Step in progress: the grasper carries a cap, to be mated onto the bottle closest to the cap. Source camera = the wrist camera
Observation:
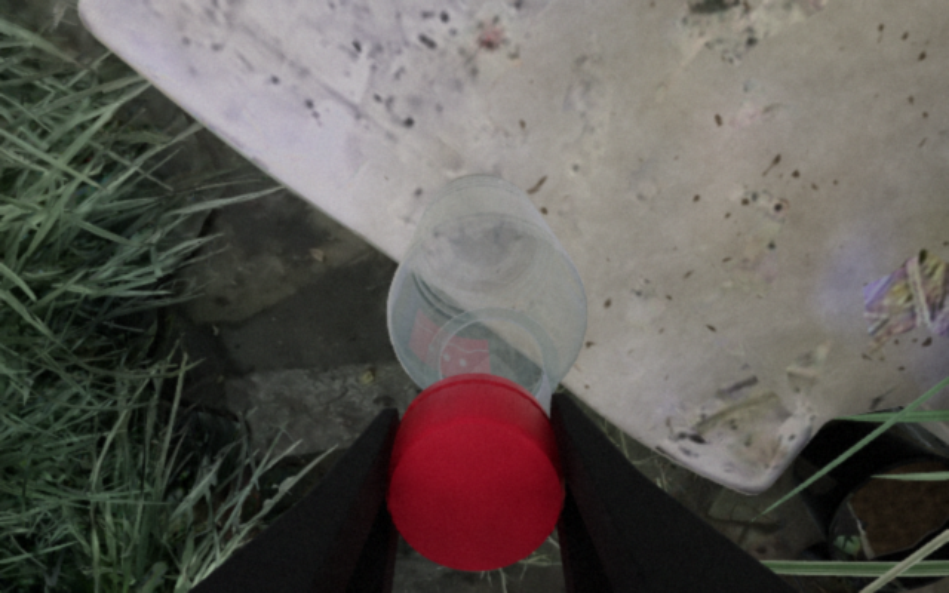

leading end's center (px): (475, 445)
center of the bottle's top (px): (494, 403)
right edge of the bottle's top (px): (552, 400)
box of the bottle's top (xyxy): [437, 350, 552, 452]
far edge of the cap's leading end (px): (479, 512)
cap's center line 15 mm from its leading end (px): (475, 490)
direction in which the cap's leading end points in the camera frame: [0.01, -0.28, 0.96]
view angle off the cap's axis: 31°
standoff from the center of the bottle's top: 10.2 mm
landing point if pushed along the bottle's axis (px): (475, 419)
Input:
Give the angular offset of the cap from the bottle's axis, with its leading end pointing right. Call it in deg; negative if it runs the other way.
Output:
1
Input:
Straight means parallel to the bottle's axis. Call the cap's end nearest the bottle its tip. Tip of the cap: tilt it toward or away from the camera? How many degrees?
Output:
Toward, 2°
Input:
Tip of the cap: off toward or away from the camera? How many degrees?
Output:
Away, 2°
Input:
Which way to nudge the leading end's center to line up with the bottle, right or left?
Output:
right
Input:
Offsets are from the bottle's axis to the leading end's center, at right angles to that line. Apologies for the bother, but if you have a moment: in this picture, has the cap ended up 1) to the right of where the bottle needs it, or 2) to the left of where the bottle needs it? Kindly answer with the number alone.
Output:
2
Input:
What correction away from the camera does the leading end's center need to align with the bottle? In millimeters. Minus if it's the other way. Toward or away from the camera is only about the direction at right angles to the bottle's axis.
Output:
-3.5
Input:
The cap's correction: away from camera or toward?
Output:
Toward the camera.
